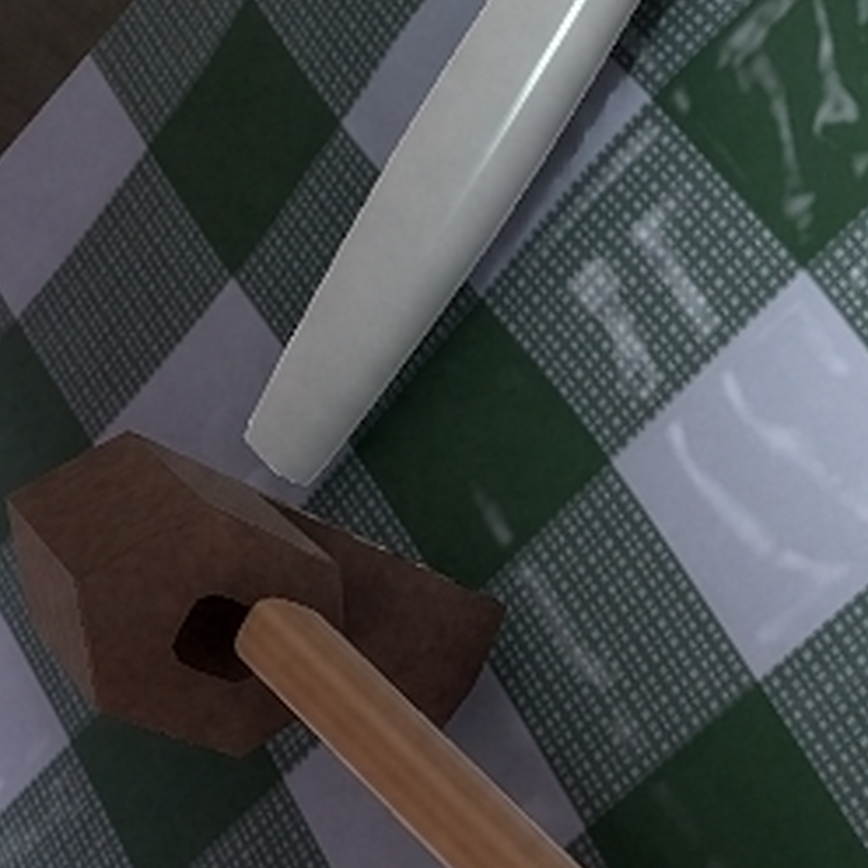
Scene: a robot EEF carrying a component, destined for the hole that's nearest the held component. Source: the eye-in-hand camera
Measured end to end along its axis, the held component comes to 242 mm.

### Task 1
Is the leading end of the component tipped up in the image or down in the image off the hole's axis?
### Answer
Up

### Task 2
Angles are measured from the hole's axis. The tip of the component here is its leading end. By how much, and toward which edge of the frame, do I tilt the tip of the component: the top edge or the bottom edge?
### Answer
15.1° toward the bottom edge

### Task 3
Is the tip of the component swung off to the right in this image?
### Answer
No.

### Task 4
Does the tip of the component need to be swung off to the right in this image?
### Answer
Yes.

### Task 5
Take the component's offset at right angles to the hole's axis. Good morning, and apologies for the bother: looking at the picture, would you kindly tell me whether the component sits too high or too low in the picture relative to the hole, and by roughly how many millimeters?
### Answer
Too high, by 1.5 mm

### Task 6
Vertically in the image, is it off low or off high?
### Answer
High

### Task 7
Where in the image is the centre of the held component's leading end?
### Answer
(271, 626)

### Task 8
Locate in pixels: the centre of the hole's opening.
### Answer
(224, 639)

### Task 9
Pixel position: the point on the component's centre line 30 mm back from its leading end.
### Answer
(492, 846)

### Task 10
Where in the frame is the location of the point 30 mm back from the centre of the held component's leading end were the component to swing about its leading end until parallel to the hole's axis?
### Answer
(430, 785)

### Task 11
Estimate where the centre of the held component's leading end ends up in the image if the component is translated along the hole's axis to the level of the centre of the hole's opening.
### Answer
(255, 610)

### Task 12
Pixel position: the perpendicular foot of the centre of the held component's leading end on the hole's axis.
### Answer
(240, 656)

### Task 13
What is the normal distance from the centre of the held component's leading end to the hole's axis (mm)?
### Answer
3.4 mm
